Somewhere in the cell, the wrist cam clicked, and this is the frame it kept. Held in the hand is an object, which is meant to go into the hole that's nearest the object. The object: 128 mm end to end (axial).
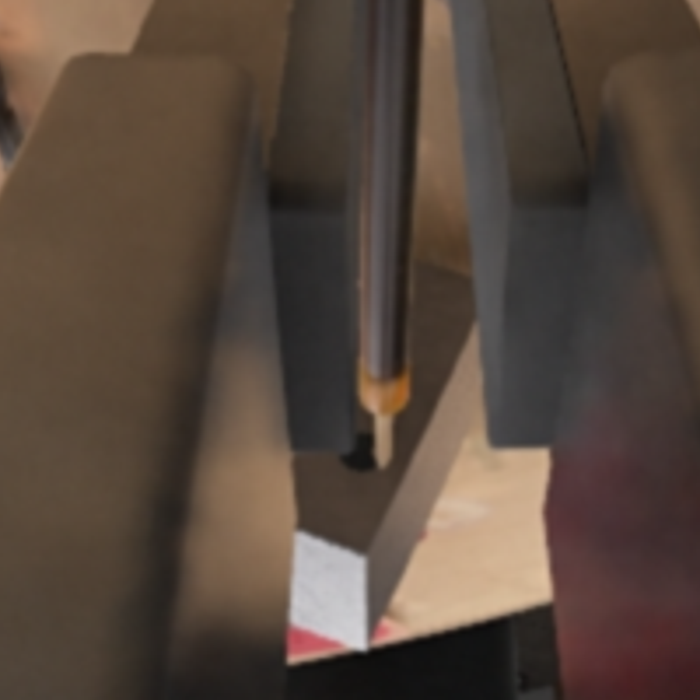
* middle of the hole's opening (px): (361, 451)
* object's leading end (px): (382, 465)
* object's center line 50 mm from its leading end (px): (387, 269)
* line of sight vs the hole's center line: 27°
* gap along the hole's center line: 1.7 mm
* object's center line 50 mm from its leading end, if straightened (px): (387, 268)
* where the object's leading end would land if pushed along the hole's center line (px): (382, 470)
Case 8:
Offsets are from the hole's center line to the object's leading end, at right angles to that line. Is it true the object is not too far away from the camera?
Yes
